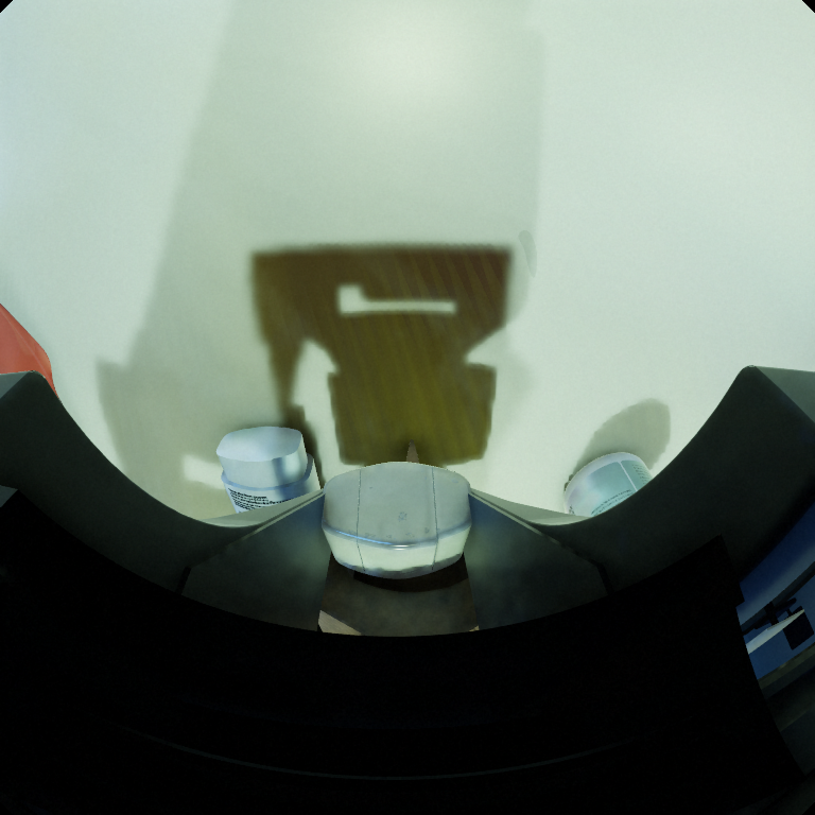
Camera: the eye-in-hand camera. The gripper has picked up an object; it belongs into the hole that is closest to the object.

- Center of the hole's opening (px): (413, 553)
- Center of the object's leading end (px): (397, 538)
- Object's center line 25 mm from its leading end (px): (396, 503)
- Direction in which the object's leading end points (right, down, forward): [0.00, 0.69, 0.73]
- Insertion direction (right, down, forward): [0.02, 0.83, 0.55]
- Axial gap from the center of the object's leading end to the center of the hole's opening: 0.005 m
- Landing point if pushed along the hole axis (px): (398, 546)
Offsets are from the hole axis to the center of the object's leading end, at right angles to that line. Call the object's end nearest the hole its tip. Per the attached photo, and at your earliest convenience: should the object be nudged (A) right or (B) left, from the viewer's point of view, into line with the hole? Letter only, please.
A
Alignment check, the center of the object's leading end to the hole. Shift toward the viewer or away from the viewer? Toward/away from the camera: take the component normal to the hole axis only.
Toward
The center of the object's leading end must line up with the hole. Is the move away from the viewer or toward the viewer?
Toward
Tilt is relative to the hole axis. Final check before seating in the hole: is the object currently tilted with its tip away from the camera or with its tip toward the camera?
It is tilted with its tip 13° away from the camera.
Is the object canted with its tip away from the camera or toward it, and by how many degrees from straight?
Tip away from the camera, 13°
